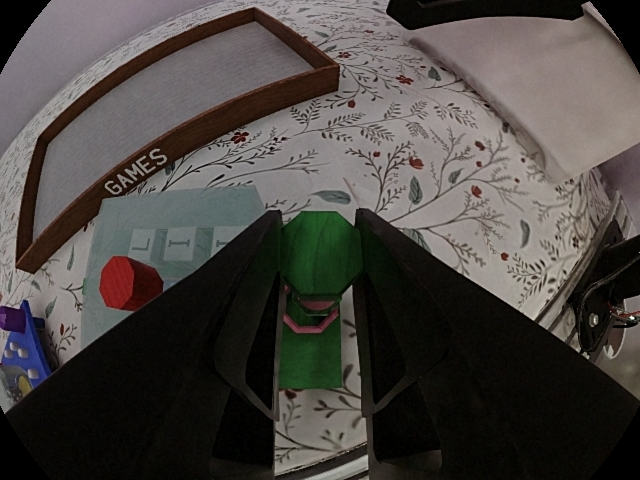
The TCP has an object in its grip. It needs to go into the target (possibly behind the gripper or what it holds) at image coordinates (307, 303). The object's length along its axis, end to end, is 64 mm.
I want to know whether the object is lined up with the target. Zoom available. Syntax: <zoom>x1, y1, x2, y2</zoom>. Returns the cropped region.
<zoom>270, 220, 380, 330</zoom>
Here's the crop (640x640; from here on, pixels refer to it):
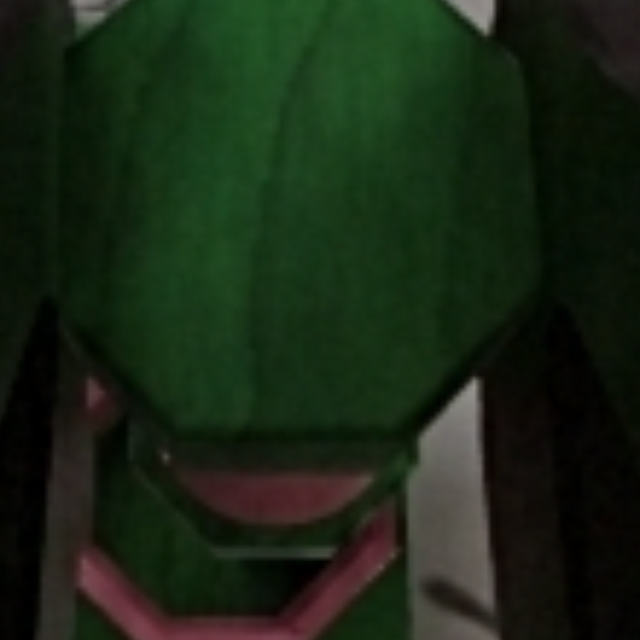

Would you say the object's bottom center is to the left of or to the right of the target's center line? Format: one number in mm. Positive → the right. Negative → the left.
5.0

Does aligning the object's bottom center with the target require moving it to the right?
No

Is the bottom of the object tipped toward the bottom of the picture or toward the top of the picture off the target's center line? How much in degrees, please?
Down, 4 degrees

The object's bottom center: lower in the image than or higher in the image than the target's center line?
Higher

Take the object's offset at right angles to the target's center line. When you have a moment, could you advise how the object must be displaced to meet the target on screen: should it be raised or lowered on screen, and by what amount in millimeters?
Lowered, 3.9 mm

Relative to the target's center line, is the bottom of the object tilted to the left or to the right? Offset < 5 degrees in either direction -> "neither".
neither
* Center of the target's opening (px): [219, 484]
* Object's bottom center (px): [274, 428]
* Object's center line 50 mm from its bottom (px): [282, 265]

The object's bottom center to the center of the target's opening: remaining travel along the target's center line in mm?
Unclear when looking along the axis: about 4 to 19 mm. A side view would settle it.
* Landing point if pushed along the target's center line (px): [274, 443]
